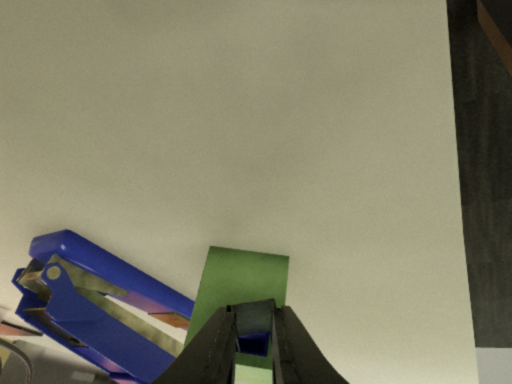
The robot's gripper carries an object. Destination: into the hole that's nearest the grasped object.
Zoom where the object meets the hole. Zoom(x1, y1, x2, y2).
zoom(200, 270, 310, 380)
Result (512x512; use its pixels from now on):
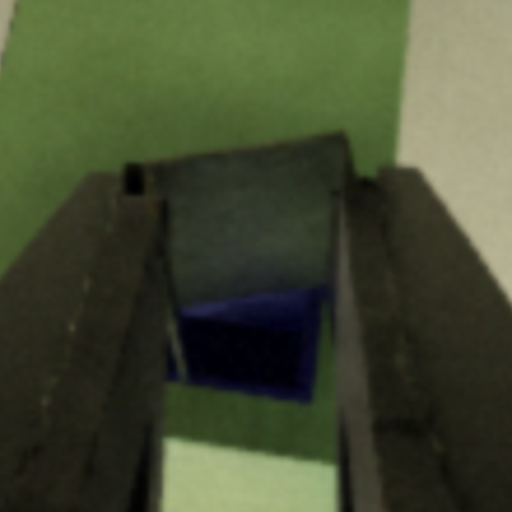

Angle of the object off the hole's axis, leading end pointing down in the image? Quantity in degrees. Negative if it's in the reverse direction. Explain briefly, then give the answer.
Leading end at (256, 328)
30 mm back along its center line: (252, 212)
If it were straight, that would be at (254, 207)
The difference has a component of 4.3 px down in the image
At about 17.14 px/mm, that's 4.3 / 17.14 = 0.3 mm
Its rear end leans asin(0.3 / 30) = 1° that way, so its leading end points up in the image
Answer: -1

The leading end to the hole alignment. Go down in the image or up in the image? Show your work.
Leading end at (256, 328), hole at (205, 314)
Gap along the axis ≈ 3.3 mm
Pushed straight in, it lands at (256, 338)
Its miss has a component of 23.7 px down in the image
Scale that way ≈ 13.77 px/mm
Offset = 23.7 / 13.77 = 1.7 mm
Answer: Up

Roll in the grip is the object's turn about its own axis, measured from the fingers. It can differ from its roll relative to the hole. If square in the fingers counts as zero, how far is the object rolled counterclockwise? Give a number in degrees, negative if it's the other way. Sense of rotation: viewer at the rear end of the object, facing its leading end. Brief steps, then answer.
Across its leading end, its midline runs from (176, 341) to (335, 315)
Square in the fingers, that would run from (176, 326) to (336, 330)
So it's rolled about 10° counterclockwise
Answer: 10

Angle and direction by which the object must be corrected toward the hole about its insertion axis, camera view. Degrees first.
17° clockwise

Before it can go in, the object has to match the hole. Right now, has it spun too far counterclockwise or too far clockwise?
counterclockwise

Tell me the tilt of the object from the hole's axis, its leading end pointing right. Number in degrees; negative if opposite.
0

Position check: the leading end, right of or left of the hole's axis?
Right

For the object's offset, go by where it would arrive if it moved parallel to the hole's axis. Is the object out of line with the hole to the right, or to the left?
right
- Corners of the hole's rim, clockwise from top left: (120, 243), (310, 272), (295, 391), (97, 359)
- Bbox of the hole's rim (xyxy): [97, 243, 310, 391]
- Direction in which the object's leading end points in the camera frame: [0.01, 0.60, 0.80]
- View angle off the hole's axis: 13°
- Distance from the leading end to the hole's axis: 4.3 mm
